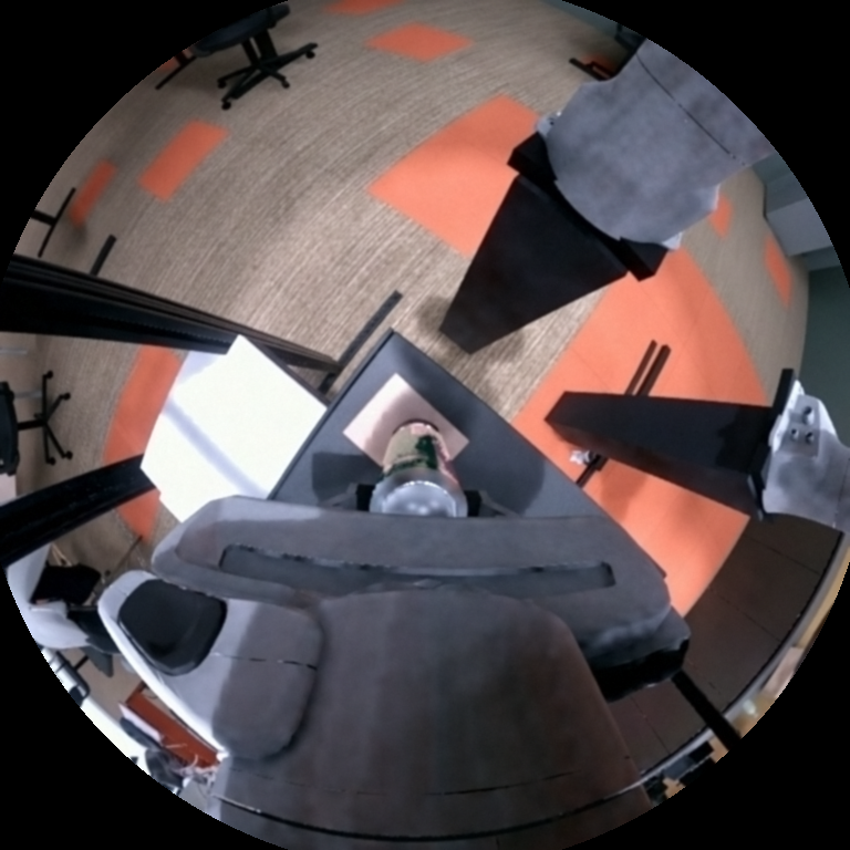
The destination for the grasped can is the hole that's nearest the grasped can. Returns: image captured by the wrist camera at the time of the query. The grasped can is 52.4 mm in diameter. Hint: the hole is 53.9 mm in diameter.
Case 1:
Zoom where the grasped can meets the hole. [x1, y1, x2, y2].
[340, 380, 500, 540]
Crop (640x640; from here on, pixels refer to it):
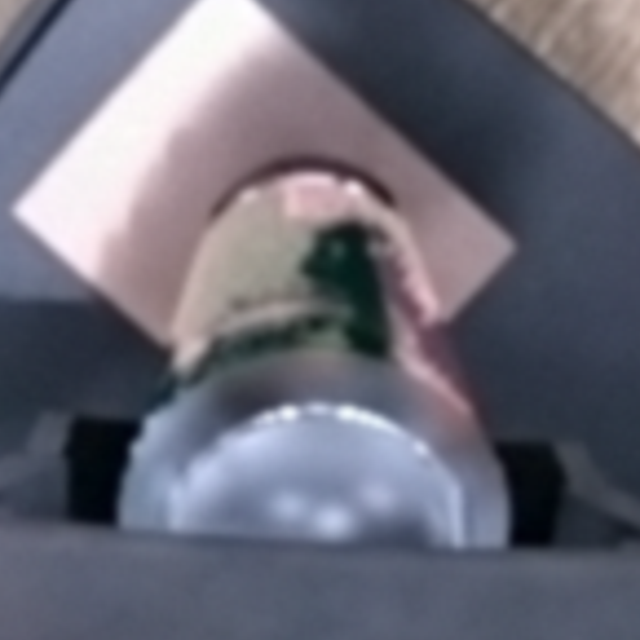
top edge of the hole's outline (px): (307, 154)
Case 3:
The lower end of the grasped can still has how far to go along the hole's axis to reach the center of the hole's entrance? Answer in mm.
Can't tell exactly from nearly end-on: about 10 to 42 mm. A look from the side would settle it.
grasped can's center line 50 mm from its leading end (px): (308, 352)
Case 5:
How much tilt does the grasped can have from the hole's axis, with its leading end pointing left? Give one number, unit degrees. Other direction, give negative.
-1
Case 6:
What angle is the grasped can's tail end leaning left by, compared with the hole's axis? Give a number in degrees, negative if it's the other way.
1
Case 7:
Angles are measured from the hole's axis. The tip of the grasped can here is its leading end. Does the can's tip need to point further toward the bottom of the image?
Yes
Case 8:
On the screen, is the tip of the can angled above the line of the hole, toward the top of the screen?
Yes
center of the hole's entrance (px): (307, 261)
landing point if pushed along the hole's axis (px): (305, 262)
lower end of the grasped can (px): (306, 283)
